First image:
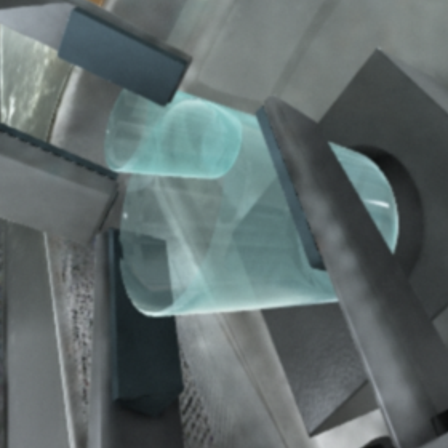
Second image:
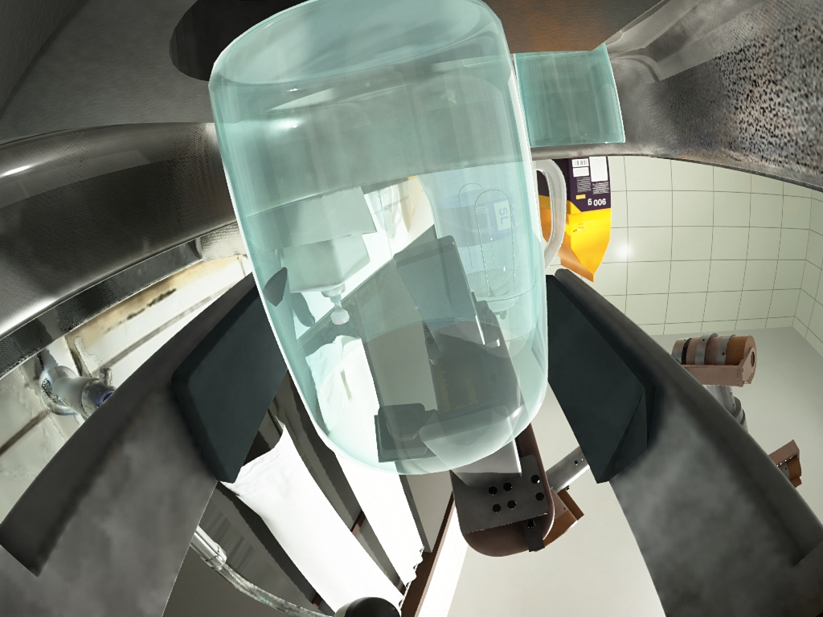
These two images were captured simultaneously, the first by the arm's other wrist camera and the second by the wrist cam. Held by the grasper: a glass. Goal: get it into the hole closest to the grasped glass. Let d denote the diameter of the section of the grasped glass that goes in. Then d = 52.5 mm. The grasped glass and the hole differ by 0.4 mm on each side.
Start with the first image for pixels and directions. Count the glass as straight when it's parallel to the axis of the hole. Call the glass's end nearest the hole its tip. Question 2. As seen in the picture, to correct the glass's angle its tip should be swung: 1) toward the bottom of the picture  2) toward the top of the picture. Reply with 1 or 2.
2

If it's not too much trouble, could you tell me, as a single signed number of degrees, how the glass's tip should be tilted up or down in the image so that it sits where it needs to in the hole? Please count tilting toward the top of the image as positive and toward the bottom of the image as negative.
+3°

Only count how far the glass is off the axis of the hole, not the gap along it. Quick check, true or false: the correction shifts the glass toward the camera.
True

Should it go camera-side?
Yes.

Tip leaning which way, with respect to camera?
Toward the camera.

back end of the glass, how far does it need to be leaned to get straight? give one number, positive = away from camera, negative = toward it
-2°

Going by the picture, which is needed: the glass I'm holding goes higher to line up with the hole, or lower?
higher

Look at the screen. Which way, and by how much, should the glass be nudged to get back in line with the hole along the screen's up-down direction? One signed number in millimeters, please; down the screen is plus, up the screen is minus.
-2 mm

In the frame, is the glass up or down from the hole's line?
It's down from the line in the frame.
